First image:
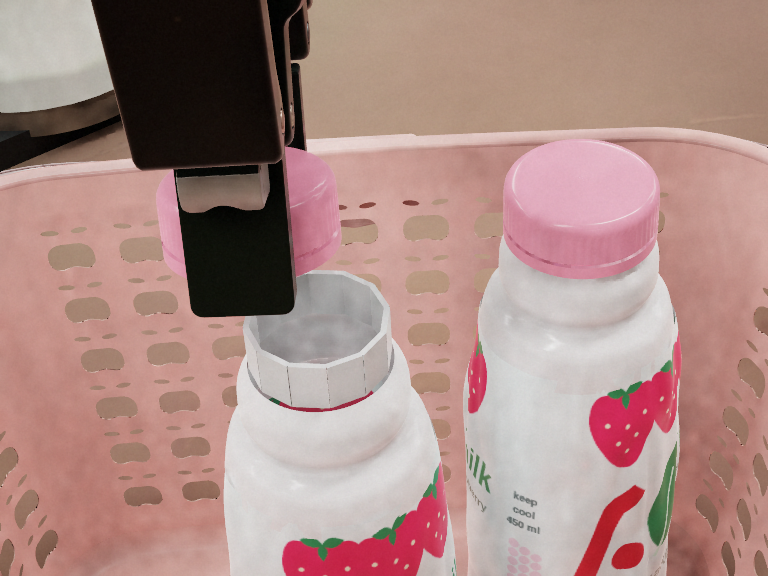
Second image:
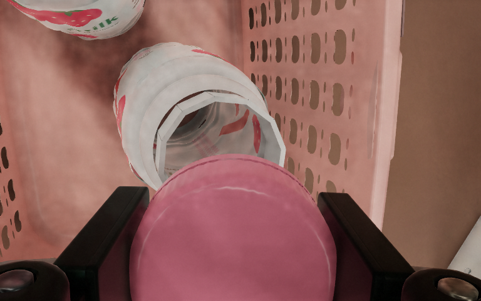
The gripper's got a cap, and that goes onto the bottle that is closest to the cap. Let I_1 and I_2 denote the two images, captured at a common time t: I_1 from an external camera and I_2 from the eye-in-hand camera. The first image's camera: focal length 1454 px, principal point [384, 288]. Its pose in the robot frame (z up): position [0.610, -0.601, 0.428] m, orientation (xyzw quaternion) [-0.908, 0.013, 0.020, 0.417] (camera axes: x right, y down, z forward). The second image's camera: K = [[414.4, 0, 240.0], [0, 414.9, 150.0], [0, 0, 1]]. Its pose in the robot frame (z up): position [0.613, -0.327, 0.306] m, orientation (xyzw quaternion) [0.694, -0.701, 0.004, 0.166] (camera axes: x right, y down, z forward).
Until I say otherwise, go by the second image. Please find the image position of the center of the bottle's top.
[224, 161]
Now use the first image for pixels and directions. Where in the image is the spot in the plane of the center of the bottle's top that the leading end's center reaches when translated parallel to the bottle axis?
[262, 312]
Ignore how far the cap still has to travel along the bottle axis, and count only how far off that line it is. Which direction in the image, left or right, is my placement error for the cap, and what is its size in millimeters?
Left, 12 mm
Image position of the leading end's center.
[252, 243]
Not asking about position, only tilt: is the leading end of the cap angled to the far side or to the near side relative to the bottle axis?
Near side
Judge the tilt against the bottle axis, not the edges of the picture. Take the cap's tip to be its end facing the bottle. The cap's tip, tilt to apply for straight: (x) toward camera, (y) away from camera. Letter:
y
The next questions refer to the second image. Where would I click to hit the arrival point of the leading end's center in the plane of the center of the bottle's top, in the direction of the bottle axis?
[215, 208]
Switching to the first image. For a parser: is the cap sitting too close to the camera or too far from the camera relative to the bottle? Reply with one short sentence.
It is too far from the camera.
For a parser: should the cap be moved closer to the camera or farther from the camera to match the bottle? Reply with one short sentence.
It should be moved closer to the camera.
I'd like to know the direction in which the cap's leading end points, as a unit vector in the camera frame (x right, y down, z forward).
[0.06, 0.87, 0.48]
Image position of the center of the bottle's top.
[316, 316]
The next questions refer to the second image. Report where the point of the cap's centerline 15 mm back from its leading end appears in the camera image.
[234, 278]
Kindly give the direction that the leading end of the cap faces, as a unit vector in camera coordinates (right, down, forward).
[-0.04, -0.24, 0.97]
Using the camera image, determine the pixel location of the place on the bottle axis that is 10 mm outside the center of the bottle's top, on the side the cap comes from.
[233, 172]
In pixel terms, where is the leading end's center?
[232, 241]
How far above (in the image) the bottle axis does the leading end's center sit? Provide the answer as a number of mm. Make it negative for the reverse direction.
-13
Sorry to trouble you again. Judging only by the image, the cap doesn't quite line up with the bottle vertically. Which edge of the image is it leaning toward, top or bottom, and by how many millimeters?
Bottom, 13 mm
